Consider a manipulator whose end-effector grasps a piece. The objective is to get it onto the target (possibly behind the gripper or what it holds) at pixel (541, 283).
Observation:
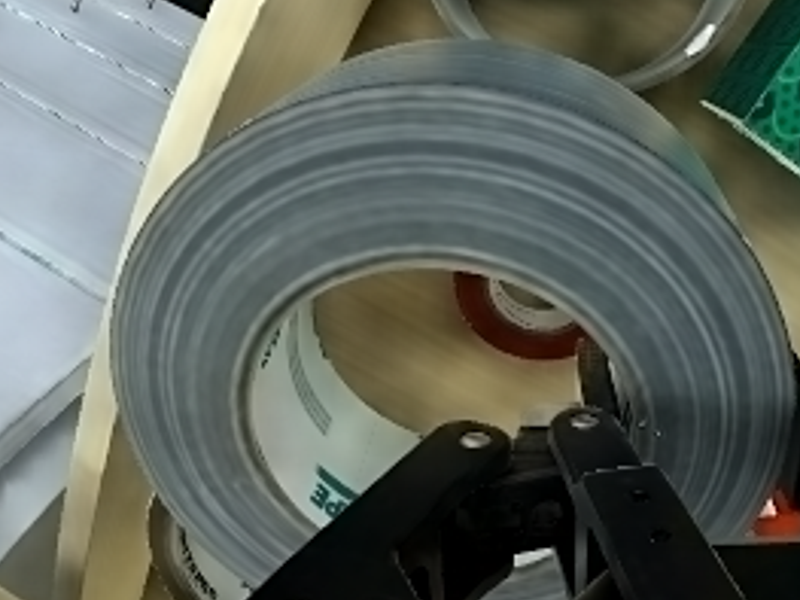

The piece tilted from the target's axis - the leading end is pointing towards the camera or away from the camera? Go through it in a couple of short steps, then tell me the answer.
If it were straight, the piece would be seen about 24° from end-on
It's seen about 30° from end-on
Its rear end leans 30 - 24 = 6° away from the camera, so its leading end points towards the camera
Final answer: towards
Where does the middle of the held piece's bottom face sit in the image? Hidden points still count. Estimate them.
(463, 322)
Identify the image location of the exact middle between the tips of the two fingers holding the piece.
(685, 380)
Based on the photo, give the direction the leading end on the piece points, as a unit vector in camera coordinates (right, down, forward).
[-0.03, -0.52, 0.85]
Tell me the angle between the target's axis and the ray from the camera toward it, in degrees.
19
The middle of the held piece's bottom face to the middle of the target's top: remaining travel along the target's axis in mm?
Hard to tell at this size: probably 40 to 64 mm. A closer look would help.
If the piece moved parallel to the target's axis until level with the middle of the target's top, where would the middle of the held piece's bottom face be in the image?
(484, 266)
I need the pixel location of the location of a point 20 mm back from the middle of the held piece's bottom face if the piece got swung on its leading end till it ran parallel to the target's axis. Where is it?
(450, 356)
